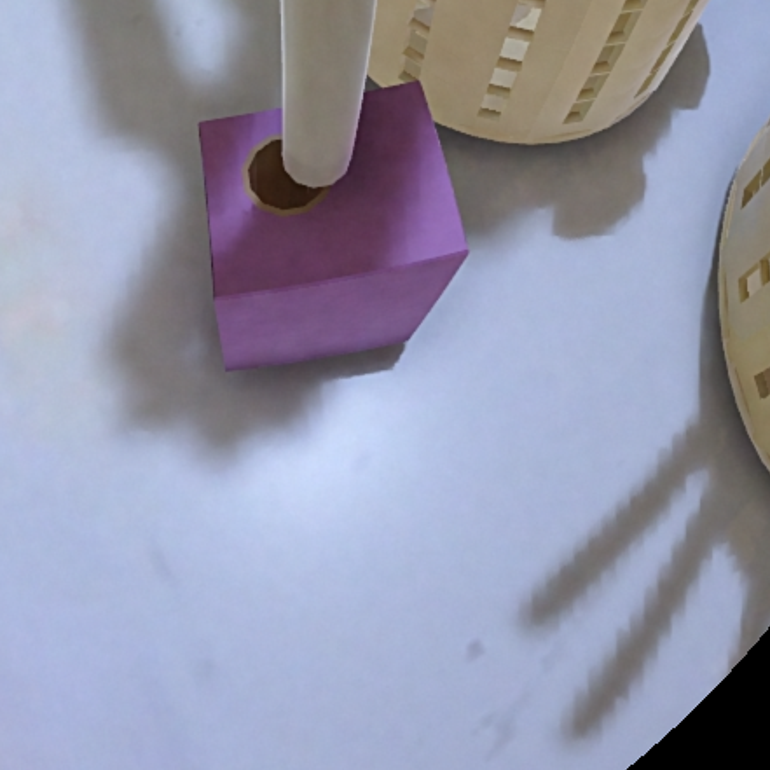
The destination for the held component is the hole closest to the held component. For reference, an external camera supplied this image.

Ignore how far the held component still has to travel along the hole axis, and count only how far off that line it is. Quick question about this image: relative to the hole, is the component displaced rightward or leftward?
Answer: It's displaced rightward.

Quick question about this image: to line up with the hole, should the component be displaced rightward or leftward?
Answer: It should be displaced leftward.

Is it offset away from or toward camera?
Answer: Toward

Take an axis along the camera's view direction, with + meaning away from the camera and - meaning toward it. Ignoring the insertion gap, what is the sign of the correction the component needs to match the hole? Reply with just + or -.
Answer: +

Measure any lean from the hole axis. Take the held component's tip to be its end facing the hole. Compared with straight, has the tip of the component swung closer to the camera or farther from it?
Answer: closer

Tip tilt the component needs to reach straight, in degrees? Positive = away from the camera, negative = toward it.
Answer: +2°

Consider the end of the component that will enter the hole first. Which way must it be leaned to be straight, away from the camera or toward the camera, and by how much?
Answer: Away from the camera, 2°
